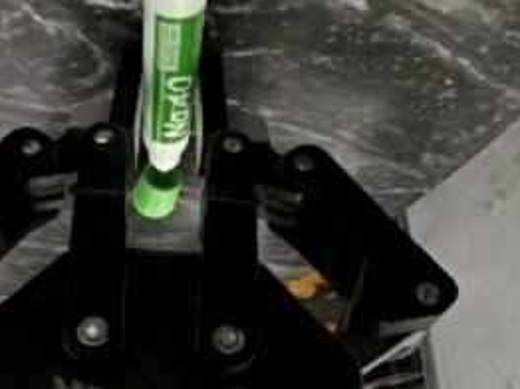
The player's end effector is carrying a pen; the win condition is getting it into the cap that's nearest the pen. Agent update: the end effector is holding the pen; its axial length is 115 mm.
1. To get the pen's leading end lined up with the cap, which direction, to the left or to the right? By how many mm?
0 mm
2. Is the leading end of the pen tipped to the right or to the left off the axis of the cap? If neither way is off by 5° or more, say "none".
right
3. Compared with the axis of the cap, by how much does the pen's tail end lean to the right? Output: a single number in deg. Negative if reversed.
-8
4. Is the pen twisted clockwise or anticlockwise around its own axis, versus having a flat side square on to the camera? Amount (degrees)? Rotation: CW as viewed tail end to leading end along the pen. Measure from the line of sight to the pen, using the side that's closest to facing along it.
Unclear from this view: somewhere between 23° clockwise and 8° anticlockwise. I'd look again from closer, or from another side.
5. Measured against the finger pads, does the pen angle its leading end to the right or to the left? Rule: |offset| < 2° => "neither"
neither
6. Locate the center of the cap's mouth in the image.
[163, 174]
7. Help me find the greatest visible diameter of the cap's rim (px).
32 px
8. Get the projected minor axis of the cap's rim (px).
27 px
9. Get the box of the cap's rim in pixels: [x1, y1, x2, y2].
[147, 160, 179, 188]
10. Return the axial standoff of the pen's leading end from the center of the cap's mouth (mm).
0 mm
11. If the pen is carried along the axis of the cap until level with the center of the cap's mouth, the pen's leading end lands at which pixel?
[163, 173]
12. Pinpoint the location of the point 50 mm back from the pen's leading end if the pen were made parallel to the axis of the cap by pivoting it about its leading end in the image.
[191, 102]
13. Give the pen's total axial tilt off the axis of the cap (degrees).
9°
